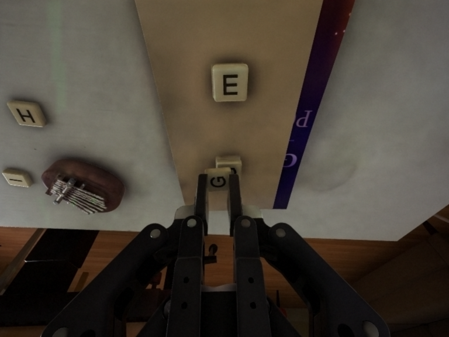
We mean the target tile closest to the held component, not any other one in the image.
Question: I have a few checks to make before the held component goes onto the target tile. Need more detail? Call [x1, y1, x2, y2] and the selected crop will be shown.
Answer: [170, 120, 270, 220]
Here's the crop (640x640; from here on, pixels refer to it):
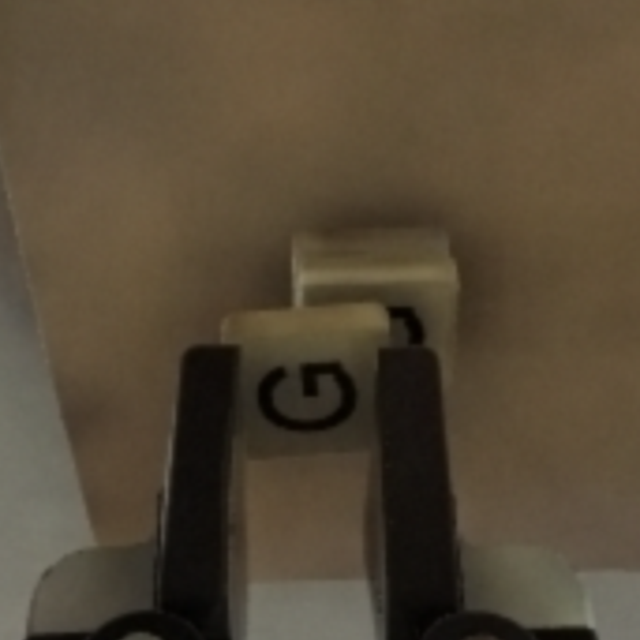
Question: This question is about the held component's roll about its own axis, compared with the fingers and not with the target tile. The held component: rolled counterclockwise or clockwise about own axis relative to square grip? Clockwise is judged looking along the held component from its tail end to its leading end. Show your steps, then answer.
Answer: Across its leading end, its midline runs from (231, 377) to (391, 364)
Square in the fingers, that would run from (231, 371) to (392, 370)
So it's rolled about 5° counterclockwise
Answer: counterclockwise
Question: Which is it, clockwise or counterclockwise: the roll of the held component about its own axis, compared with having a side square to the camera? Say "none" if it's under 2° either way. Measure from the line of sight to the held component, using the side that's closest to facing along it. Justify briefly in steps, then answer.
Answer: Across its leading end, its midline runs from (231, 377) to (391, 364)
Square to the camera, that would run from (231, 371) to (392, 371)
So it's rolled about 6° counterclockwise
Answer: counterclockwise
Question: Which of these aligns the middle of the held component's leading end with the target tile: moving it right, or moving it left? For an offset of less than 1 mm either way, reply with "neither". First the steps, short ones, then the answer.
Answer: Leading end at (311, 371), target tile at (378, 341)
Gap along the axis ≈ 5.6 mm
Pushed straight on, it lands at (311, 338)
Its miss has a component of 66.8 px left
Scale that way ≈ 8.11 px/mm
Offset = 66.8 / 8.11 = 8.2 mm
Answer: right
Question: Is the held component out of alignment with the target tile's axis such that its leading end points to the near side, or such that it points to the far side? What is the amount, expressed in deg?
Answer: 6° to the far side
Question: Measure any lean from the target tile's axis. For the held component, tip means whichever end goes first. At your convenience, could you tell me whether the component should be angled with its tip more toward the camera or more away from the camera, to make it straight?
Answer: Toward
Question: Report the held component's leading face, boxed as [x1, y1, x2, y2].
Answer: [220, 299, 396, 437]
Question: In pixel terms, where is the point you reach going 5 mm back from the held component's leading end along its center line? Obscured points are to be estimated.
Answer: (311, 397)
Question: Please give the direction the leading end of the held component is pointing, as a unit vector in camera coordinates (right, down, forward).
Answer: [-0.02, -0.58, 0.81]
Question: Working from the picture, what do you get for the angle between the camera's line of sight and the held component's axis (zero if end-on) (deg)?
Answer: 39
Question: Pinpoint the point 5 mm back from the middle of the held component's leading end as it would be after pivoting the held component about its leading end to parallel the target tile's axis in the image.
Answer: (311, 401)
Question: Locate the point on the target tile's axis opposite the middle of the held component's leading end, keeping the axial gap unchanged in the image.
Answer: (380, 373)
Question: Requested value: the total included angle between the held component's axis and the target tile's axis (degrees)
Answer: 6
